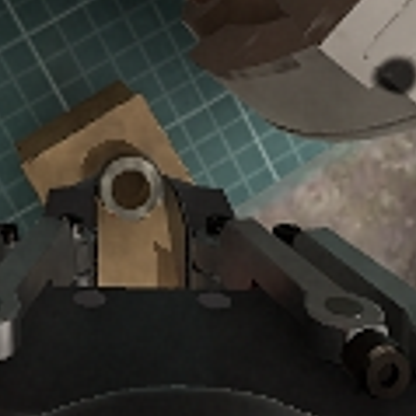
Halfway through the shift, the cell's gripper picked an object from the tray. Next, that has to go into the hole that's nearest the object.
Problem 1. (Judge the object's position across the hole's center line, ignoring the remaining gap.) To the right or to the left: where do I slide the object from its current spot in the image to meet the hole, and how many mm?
To the left, 3.2 mm
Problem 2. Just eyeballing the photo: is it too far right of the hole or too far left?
It's too far right.
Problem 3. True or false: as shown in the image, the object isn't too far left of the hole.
True
